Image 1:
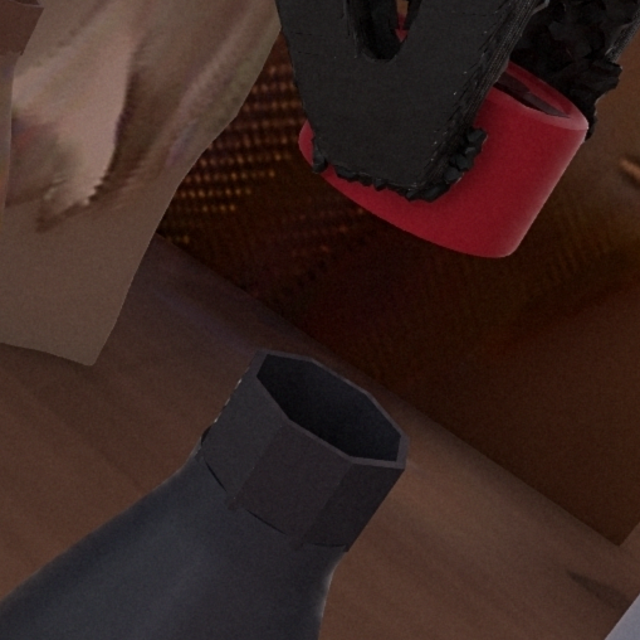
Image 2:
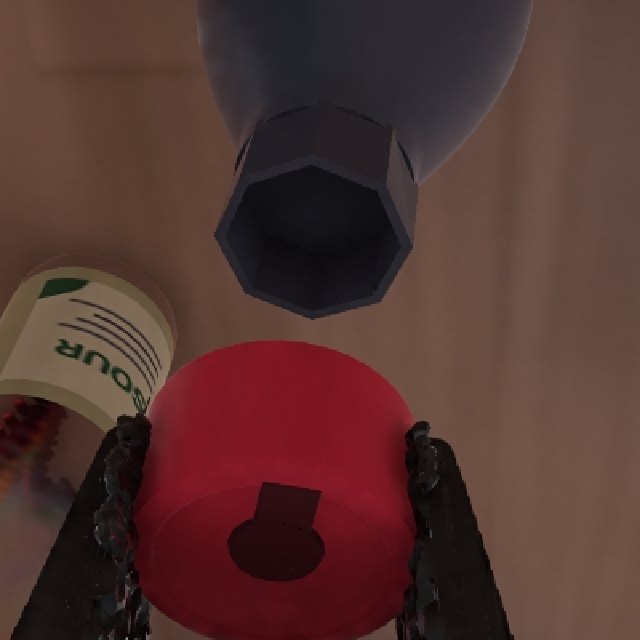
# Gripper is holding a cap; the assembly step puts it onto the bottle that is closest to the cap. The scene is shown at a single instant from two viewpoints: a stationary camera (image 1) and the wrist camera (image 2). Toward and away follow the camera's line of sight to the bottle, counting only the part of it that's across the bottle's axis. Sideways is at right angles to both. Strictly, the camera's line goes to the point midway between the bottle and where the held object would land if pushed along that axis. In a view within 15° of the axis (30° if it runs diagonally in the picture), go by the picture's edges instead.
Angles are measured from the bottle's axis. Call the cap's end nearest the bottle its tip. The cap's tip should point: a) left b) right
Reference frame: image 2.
b

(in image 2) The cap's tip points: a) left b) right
a

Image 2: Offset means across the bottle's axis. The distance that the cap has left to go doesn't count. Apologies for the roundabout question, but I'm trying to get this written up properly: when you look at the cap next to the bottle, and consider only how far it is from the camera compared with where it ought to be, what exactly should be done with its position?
Move it closer to the camera

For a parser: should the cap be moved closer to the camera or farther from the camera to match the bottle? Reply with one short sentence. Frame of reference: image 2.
It should be moved closer to the camera.

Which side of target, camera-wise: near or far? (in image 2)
Far.
